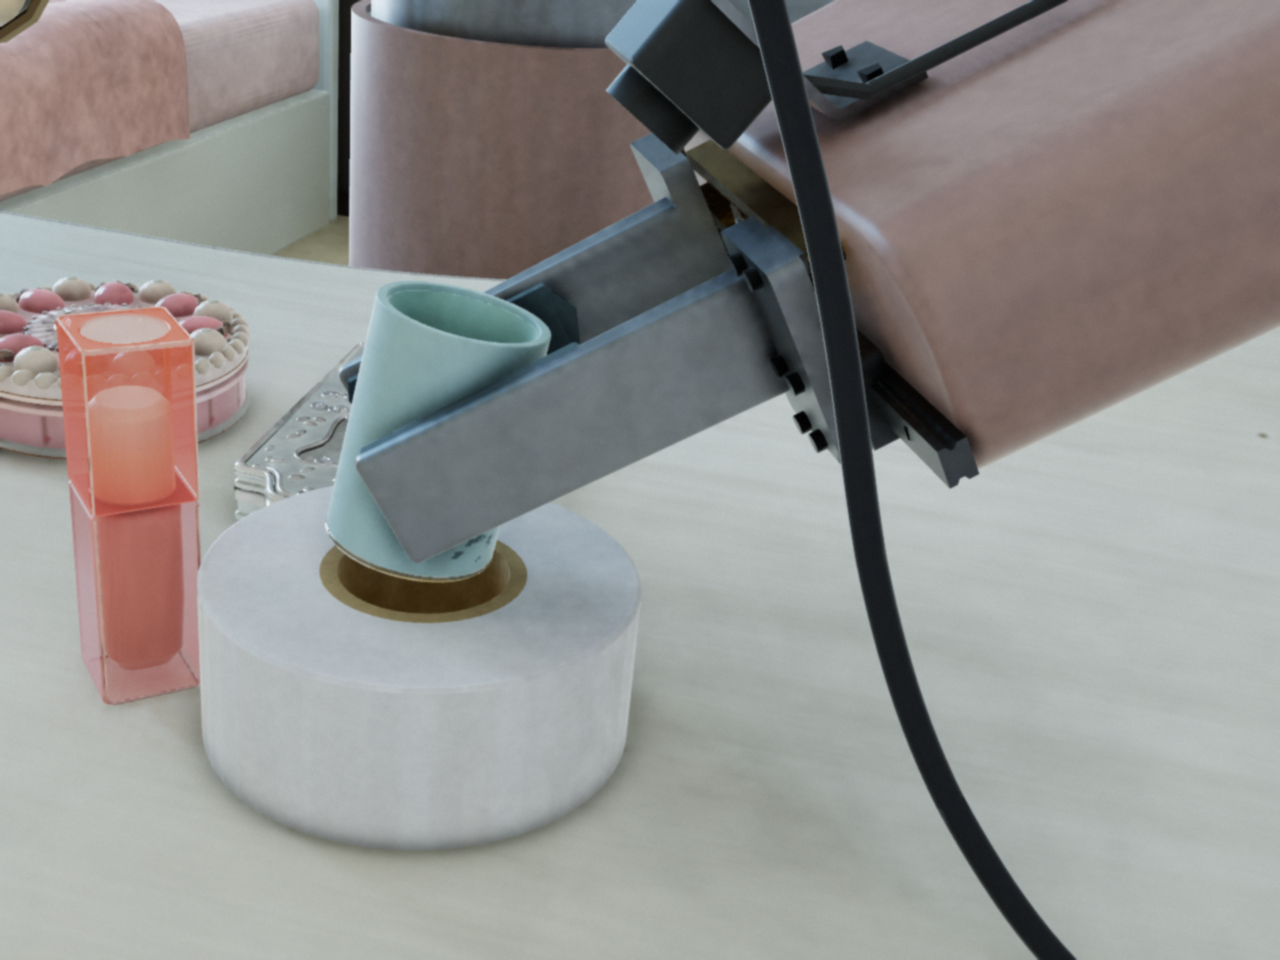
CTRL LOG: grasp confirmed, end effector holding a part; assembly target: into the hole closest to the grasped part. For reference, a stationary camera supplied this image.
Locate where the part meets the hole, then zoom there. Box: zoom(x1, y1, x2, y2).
zoom(230, 240, 660, 670)
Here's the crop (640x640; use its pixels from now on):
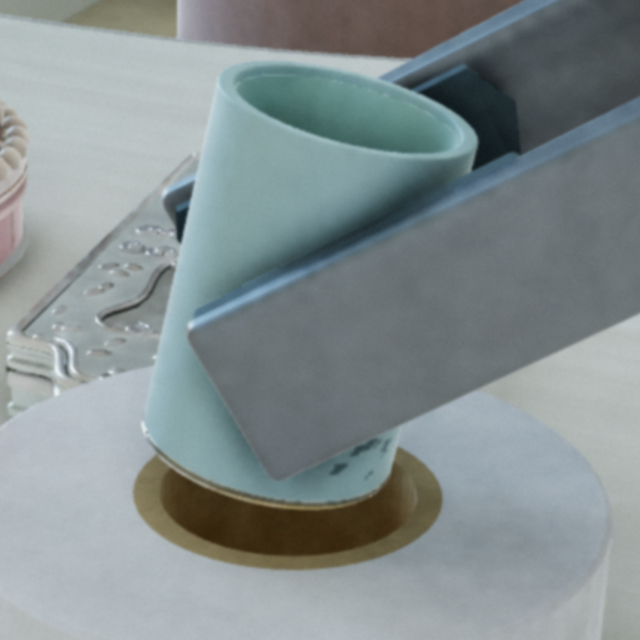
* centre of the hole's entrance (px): [289, 491]
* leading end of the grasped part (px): [265, 451]
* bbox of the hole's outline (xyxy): [160, 433, 417, 555]
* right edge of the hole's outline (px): [417, 494]
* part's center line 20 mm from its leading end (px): [299, 312]
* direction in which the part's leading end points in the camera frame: [-0.27, 0.89, 0.36]
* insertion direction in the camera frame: [-0.09, 0.90, 0.42]
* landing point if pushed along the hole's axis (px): [264, 491]

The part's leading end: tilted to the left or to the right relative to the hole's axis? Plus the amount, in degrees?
11° left

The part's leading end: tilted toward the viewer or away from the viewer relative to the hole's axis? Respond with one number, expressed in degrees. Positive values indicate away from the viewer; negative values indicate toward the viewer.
-2

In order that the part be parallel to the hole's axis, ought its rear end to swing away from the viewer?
no

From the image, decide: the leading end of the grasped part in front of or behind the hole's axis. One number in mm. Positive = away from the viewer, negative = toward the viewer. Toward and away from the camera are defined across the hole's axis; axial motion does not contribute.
0.0
